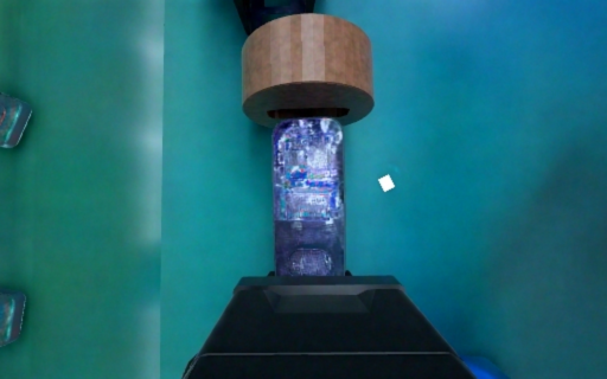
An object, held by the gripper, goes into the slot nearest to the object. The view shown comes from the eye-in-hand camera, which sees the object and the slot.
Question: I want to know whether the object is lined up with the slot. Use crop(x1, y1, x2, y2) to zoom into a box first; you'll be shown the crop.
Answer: crop(200, 70, 490, 360)
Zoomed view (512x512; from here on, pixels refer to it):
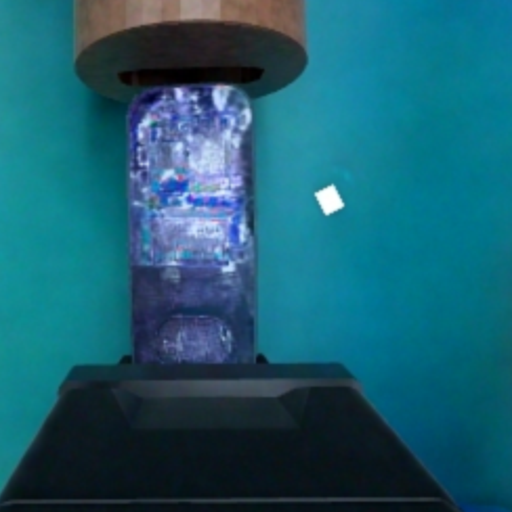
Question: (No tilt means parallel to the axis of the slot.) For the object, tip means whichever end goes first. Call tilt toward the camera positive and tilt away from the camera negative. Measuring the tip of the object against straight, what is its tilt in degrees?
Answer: +4°
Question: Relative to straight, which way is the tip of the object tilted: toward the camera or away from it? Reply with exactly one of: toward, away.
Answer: toward
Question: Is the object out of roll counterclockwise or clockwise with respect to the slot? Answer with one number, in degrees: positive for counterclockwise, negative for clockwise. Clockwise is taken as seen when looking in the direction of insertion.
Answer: 8
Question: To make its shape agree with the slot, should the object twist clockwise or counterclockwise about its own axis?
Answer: clockwise
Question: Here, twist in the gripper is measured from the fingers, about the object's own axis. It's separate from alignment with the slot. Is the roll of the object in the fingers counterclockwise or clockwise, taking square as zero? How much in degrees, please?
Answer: 9° counterclockwise
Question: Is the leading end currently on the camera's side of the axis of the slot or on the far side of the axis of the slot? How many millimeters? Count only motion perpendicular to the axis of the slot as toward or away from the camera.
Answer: 2.4 mm to the far side
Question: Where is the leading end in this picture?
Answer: (189, 86)
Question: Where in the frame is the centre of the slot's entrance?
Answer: (190, 76)
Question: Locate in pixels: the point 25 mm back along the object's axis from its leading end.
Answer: (191, 154)
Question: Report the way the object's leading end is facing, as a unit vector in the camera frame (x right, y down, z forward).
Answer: [-0.02, -1.00, -0.03]
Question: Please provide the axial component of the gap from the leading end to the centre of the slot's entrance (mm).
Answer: 2.8
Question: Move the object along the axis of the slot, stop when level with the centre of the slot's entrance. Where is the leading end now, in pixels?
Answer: (189, 79)
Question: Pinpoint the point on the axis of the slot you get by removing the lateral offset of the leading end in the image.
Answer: (190, 84)
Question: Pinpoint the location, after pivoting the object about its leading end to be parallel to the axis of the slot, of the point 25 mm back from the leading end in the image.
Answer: (191, 153)
